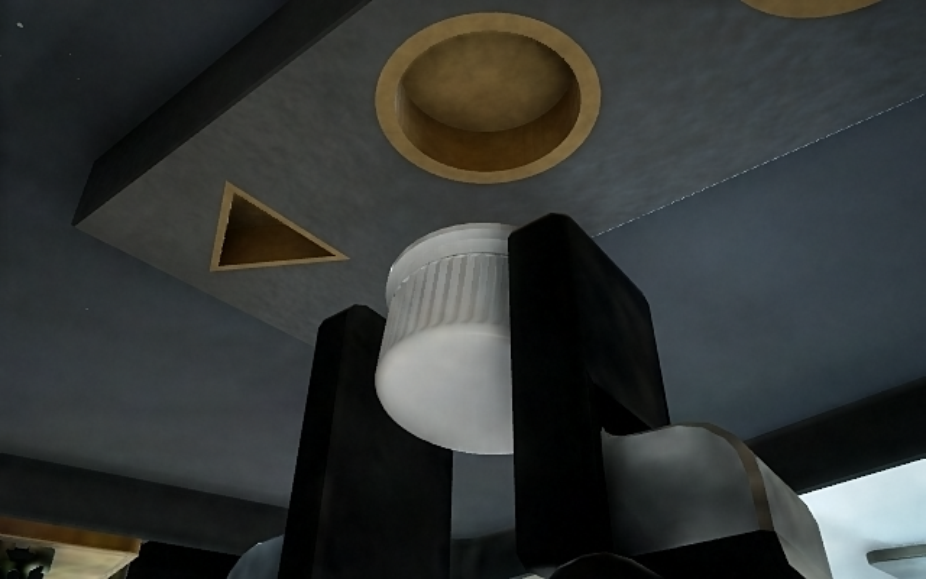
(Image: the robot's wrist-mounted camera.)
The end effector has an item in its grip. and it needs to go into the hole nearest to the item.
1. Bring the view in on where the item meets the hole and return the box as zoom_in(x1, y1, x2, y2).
zoom_in(250, 0, 820, 570)
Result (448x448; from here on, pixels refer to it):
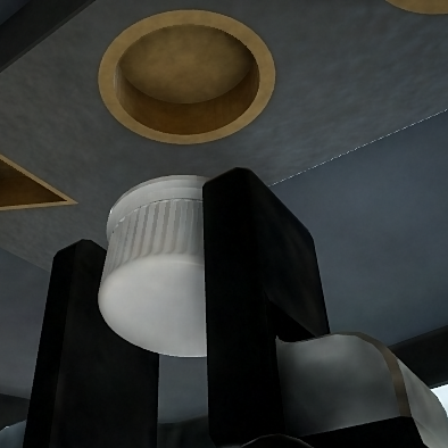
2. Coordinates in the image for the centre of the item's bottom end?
(188, 234)
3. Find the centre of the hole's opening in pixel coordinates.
(186, 85)
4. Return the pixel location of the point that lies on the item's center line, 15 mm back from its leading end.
(181, 307)
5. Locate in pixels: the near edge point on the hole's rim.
(185, 24)
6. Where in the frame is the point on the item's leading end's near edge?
(188, 172)
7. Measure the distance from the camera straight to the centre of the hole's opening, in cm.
12.2 cm
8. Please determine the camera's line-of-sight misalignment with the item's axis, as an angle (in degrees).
48°
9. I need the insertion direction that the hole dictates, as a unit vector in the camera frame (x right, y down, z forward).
[0.00, -0.84, 0.55]
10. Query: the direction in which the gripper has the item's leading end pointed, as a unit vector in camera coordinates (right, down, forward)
[0.09, -0.73, 0.68]
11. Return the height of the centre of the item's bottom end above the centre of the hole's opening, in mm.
37.1 mm
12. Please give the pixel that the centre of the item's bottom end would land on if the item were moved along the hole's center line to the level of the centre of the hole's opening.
(185, 79)
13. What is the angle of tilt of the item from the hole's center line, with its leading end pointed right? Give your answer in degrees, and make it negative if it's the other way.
5
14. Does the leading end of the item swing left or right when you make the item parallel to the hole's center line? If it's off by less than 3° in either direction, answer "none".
Left
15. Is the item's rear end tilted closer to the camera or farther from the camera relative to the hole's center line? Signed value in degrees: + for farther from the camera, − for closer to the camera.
-10
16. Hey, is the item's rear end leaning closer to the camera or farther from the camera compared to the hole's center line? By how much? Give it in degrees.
Closer, 10°
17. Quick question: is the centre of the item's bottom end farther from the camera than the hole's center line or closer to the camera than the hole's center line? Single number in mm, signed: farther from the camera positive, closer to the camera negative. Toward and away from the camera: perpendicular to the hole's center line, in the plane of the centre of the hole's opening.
-1.6
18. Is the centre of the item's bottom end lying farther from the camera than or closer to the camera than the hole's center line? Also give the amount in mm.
Closer, 1.6 mm
